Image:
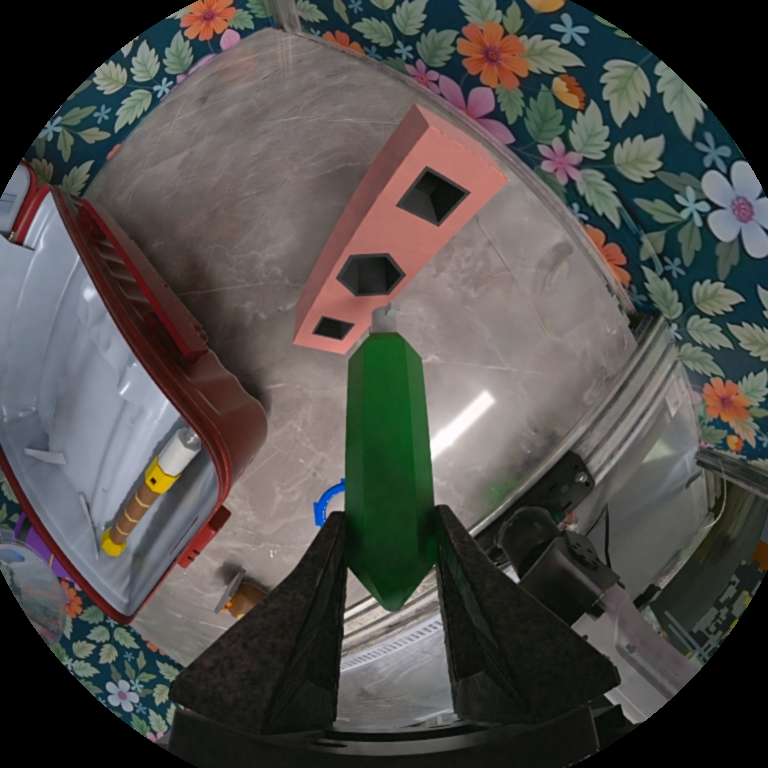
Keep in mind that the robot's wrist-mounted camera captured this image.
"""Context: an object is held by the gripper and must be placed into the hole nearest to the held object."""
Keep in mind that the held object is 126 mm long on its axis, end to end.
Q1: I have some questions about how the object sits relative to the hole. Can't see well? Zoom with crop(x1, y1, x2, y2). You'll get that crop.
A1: crop(140, 170, 560, 590)
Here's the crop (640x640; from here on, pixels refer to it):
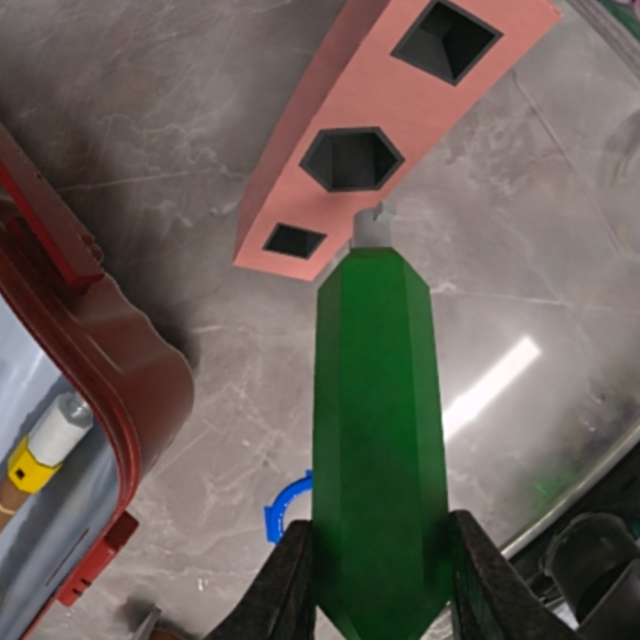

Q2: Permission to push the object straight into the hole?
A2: No. Swing the object's tail end 6° away from the camera, pivoting on its leading end. Move the object 6 mm left and 2 mm toward the camera. Then slide it straight in.
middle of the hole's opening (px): (351, 161)
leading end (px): (371, 219)
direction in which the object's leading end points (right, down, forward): [-0.02, -0.88, 0.48]
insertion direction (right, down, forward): [-0.05, -0.92, 0.39]
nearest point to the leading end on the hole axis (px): (353, 216)
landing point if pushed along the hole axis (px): (368, 165)
